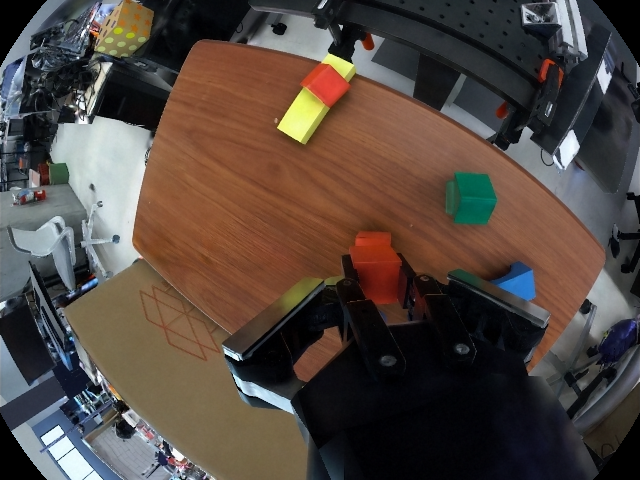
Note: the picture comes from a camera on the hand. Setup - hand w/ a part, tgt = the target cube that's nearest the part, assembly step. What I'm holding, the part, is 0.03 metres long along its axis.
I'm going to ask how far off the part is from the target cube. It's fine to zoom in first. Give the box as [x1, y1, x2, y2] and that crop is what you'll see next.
[320, 190, 420, 290]
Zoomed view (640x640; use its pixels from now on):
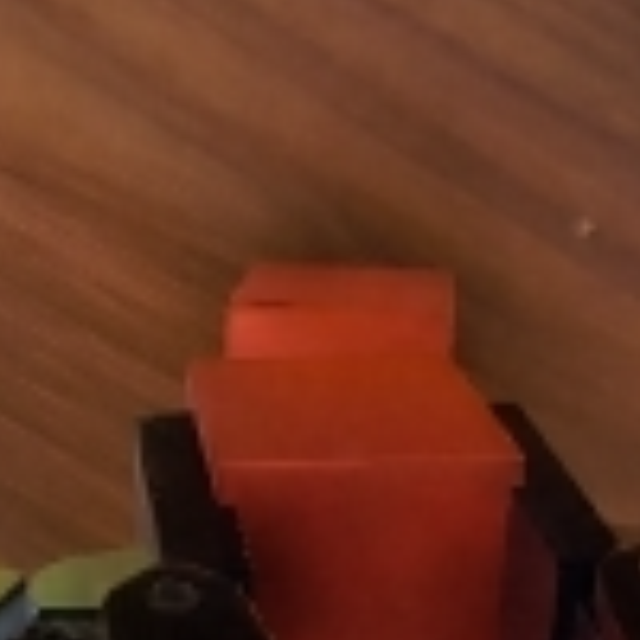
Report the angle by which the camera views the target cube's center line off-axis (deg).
15
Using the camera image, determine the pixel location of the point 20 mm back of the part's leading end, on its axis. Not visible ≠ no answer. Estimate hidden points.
(346, 553)
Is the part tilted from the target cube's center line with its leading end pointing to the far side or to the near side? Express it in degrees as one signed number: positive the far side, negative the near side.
-1
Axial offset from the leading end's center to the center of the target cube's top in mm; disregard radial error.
Unclear at this size: roughly 13 to 34 mm. A closer look would help.
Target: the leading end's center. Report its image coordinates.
(312, 477)
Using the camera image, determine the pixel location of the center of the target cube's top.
(335, 419)
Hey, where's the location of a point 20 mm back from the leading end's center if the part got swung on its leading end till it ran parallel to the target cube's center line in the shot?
(293, 535)
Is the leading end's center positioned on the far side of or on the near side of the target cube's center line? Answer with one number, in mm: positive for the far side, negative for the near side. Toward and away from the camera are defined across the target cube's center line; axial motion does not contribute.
-0.6
